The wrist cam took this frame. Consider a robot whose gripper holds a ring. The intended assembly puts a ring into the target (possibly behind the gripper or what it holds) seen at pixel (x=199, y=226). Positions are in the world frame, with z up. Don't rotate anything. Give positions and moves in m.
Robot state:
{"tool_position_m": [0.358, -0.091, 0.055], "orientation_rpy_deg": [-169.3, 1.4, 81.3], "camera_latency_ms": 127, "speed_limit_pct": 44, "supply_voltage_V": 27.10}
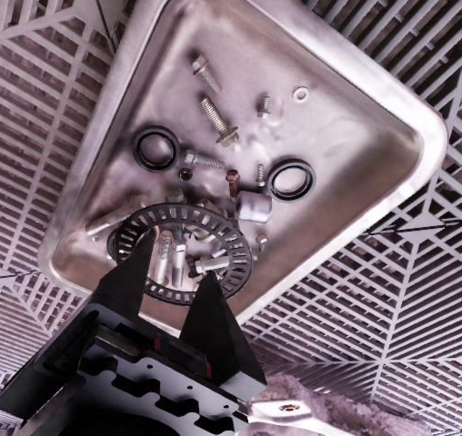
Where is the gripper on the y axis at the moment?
-0.091 m
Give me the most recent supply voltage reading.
27.10 V
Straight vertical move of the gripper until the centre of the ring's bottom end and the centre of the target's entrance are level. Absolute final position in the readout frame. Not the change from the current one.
[0.358, -0.091, 0.032]
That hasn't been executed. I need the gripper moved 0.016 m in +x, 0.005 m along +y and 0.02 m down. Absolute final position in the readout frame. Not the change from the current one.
[0.374, -0.086, 0.035]
